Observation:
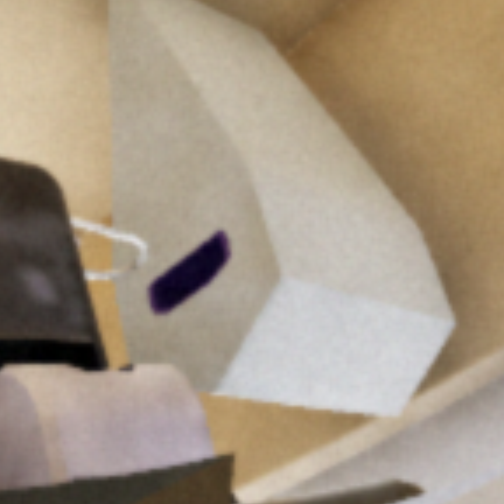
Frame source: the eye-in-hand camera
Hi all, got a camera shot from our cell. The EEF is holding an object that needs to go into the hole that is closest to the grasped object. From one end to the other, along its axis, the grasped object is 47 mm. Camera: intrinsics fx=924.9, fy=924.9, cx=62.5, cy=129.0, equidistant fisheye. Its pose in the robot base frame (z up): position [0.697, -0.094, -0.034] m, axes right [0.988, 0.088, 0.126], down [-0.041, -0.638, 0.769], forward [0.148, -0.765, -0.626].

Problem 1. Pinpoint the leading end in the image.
(140, 265)
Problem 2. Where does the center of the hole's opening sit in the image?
(188, 276)
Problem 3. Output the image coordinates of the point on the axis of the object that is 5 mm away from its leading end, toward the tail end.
(107, 256)
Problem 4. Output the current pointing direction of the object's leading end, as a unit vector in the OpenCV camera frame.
[0.81, 0.30, 0.51]
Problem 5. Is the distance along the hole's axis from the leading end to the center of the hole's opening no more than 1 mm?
No
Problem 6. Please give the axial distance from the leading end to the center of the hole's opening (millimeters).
11.9
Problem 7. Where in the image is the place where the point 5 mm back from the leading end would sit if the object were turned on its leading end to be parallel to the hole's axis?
(107, 257)
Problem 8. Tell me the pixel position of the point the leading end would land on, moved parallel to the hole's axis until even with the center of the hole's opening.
(209, 283)
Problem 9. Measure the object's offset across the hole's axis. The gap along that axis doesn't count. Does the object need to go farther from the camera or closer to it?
Farther from the camera, by 4.5 mm.
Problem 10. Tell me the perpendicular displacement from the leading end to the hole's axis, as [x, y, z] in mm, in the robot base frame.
[-1.7, -2.9, -3.0]
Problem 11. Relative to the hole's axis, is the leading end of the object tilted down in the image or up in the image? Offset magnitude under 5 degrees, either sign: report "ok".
ok
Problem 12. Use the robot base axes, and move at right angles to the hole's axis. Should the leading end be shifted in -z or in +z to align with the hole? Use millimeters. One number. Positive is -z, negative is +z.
3.0
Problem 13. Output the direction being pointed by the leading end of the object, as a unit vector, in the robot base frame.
[0.86, -0.51, 0.01]
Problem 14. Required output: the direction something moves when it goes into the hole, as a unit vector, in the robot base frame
[0.86, -0.50, 0.00]
